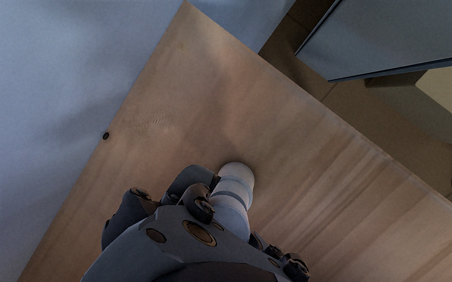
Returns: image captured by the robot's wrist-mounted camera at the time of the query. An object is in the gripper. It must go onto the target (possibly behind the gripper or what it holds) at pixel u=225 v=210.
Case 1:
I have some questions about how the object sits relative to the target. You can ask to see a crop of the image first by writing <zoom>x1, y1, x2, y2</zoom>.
<zoom>180, 160, 280, 260</zoom>
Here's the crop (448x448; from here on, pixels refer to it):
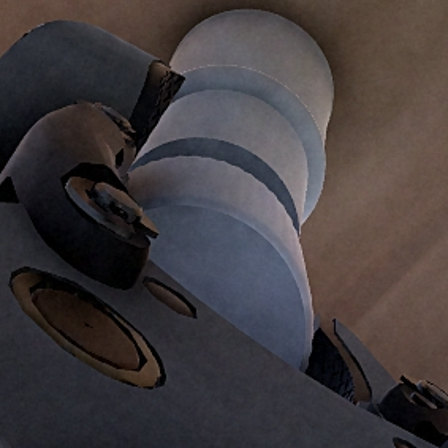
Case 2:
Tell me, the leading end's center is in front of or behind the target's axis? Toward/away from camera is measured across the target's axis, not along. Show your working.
Leading end at [188, 269], target at [204, 226]
Gap along the axis ≈ 10.5 mm
Pushed straight on, it lands at [199, 237]
Its miss has a component of 11.9 px away from the viewer
Scale that way ≈ 5.35 px/mm
Offset = 11.9 / 5.35 = 2.2 mm
Answer: Behind
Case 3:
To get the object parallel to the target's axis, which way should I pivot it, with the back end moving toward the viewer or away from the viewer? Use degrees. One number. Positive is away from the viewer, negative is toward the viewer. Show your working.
Leading end at [188, 269]
10 mm back along its center line: [186, 291]
If it were straight, that would be at [177, 303]
The difference has a component of 12.9 px toward the viewer
At about 5.9 px/mm, that's 12.9 / 5.9 = 2.2 mm
Its back end leans asin(2.2 / 10) = 13° that way, so its leading end points away from the viewer
Answer: 13
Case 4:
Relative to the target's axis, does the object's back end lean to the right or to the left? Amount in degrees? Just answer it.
Right, 4°
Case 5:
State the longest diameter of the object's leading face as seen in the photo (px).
230 px
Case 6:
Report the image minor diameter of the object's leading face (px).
226 px
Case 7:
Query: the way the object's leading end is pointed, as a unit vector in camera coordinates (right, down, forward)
[0.02, -0.01, 1.00]
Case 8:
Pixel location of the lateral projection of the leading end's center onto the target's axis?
[193, 257]
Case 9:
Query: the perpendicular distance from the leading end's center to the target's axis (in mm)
2.2 mm
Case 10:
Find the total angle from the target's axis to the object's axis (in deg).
13°
